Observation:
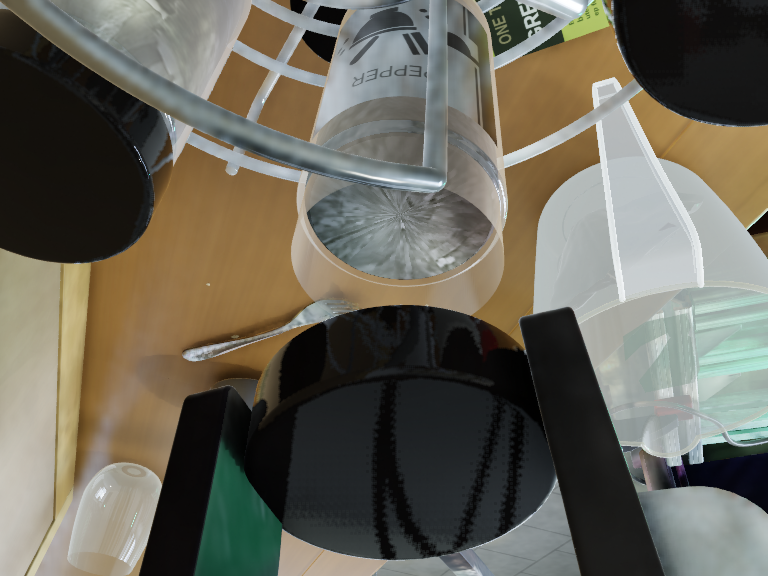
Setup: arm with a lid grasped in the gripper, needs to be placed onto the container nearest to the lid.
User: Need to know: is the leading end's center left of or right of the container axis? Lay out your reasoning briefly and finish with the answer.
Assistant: Leading end at (399, 412), container at (400, 216)
Gap along the axis ≈ 45.7 mm
Pushed straight on, it lands at (410, 222)
Its miss has a component of 10.6 px right
Scale that way ≈ 4.91 px/mm
Offset = 10.6 / 4.91 = 2.2 mm
=> right

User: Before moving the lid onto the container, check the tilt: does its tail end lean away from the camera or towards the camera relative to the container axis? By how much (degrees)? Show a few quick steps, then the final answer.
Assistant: If it were straight, the lid would be seen about 57° from end-on
It's seen about 50° from end-on
Its tail end leans 57 - 50 = 7° towards the camera, so its leading end points away from the camera
=> towards, 7°

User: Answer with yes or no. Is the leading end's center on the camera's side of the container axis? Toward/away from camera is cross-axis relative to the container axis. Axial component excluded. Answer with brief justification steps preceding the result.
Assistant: Leading end at (399, 412), container at (400, 216)
Gap along the axis ≈ 45.7 mm
Pushed straight on, it lands at (410, 222)
Its miss has a component of 5.2 px away from the camera
Scale that way ≈ 3.78 px/mm
Offset = 5.2 / 3.78 = 1.4 mm
=> no

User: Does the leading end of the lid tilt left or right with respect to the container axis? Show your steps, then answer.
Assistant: Leading end at (399, 412)
10 mm back along its center line: (402, 467)
If it were straight, that would be at (396, 471)
The difference has a component of 5.6 px right
At about 6.94 px/mm, that's 5.6 / 6.94 = 0.8 mm
Its tail end leans asin(0.8 / 10) = 5° that way, so its leading end points left
=> left

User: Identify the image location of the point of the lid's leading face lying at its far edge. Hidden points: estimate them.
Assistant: (394, 495)

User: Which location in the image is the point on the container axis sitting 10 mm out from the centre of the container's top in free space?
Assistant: (398, 249)

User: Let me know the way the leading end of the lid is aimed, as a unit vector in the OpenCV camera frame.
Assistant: [-0.02, -0.63, 0.78]

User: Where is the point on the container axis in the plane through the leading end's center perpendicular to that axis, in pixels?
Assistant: (386, 406)
